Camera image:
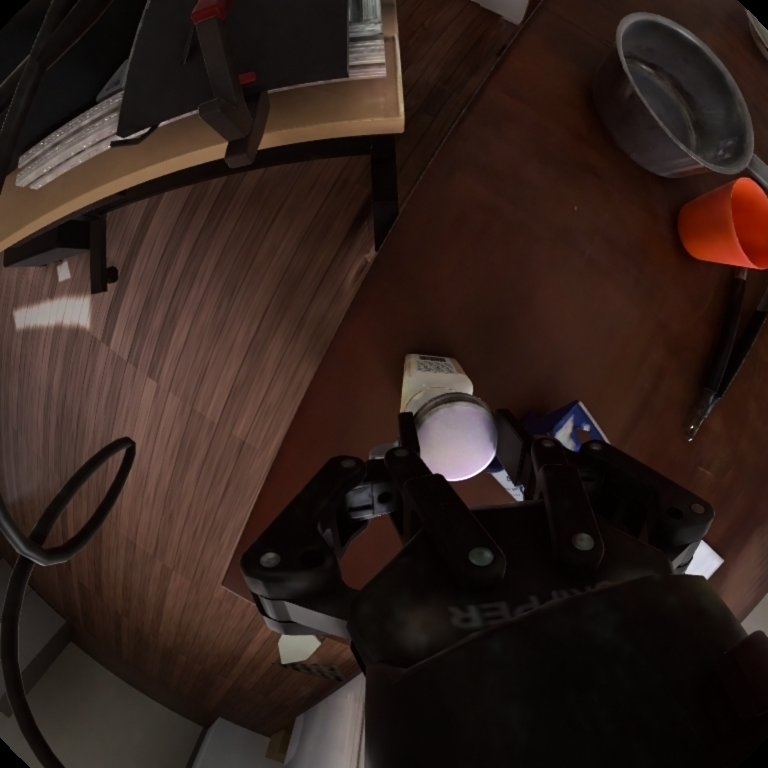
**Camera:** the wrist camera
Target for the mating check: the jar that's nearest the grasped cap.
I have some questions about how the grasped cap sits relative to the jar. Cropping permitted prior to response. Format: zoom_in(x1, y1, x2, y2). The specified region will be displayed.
zoom_in(390, 350, 530, 490)
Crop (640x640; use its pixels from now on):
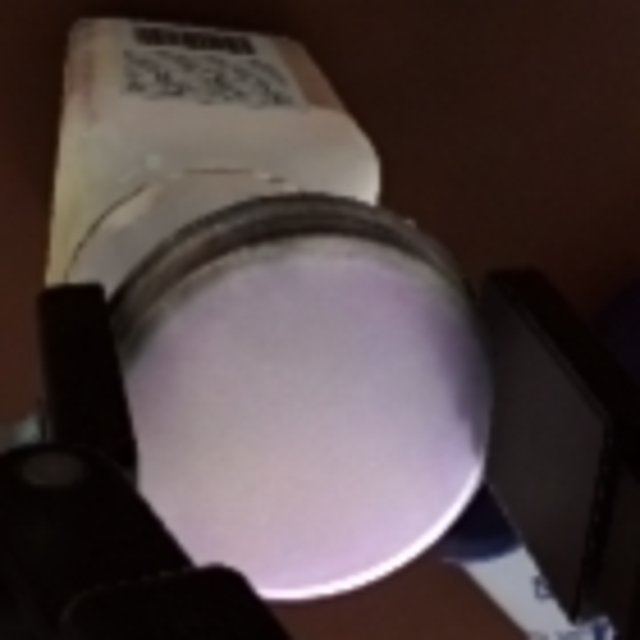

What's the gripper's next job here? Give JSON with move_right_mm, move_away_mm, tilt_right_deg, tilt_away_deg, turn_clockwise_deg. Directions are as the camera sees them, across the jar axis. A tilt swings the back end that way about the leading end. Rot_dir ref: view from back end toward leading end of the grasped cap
{"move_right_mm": -6.0, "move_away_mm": 0.7, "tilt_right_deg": -2, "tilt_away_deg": -6, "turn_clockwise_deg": 0}

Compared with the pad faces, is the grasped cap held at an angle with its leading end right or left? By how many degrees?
0°

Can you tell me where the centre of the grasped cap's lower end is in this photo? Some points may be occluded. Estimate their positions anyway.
(286, 383)

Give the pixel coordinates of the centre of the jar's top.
(222, 349)

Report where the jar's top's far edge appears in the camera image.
(260, 493)

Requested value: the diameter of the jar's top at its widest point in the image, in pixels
330 px

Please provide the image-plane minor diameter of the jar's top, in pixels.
302 px

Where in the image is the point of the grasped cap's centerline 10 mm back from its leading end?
(303, 428)

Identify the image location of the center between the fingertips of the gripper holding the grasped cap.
(288, 347)

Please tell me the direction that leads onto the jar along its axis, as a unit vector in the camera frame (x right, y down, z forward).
[0.06, -0.24, 0.97]

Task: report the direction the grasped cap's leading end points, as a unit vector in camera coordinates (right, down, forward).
[-0.01, -0.33, 0.94]

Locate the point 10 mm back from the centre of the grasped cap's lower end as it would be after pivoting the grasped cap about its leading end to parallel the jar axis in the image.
(297, 420)

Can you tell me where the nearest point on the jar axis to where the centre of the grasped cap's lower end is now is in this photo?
(234, 404)
